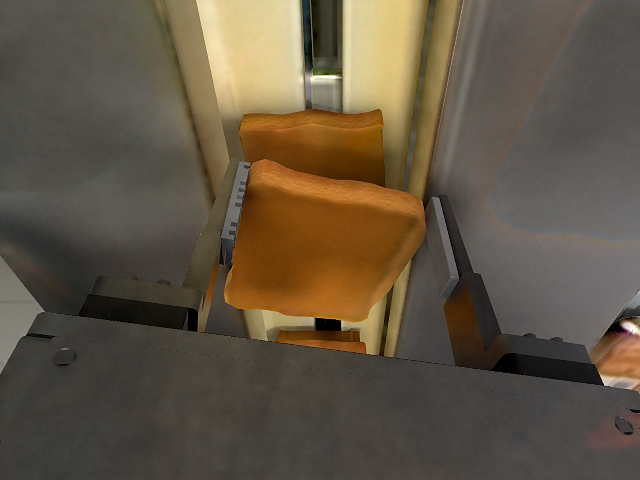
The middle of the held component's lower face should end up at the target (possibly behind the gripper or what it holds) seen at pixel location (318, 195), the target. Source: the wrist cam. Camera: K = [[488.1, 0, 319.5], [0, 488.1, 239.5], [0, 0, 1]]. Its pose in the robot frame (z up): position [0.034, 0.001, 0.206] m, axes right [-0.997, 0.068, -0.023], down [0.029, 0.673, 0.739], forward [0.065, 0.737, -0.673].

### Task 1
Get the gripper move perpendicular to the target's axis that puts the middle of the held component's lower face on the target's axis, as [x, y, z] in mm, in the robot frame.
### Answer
[-0.4, -4.8, 0.0]

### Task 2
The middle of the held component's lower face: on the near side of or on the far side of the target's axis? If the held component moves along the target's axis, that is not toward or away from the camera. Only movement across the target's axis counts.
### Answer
far side

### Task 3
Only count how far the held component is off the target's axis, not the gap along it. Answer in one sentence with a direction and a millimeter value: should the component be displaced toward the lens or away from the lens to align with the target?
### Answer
It should be displaced 5 mm toward the lens.

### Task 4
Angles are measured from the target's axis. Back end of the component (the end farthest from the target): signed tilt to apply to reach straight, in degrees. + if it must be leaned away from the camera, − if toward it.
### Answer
-3°

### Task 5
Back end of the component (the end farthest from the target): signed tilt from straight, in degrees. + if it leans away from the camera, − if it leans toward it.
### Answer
3°

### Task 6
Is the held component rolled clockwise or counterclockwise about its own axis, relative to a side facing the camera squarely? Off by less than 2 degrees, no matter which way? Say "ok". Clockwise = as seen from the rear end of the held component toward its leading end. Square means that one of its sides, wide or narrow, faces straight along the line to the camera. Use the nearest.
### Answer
clockwise

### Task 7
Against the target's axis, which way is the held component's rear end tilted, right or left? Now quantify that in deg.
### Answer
left, 1 degree

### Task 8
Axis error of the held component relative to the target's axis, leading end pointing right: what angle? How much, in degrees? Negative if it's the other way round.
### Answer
+1

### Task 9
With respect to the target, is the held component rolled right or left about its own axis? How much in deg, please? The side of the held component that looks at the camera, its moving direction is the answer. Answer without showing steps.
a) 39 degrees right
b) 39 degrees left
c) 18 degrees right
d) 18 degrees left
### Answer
c

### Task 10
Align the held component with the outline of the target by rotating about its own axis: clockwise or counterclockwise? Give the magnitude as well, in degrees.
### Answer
counterclockwise, 18 degrees

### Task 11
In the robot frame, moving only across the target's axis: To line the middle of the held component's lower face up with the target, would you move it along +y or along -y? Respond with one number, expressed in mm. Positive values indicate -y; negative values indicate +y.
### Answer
+5

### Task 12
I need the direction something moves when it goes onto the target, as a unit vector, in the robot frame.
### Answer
[0.00, 0.00, -1.00]
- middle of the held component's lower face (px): (317, 245)
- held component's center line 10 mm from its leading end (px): (315, 262)
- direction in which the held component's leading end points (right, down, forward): [0.05, -0.78, 0.63]
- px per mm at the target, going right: 2.0
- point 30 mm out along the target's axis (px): (317, 240)
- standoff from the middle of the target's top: 28 mm
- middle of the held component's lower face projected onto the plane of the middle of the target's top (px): (318, 202)
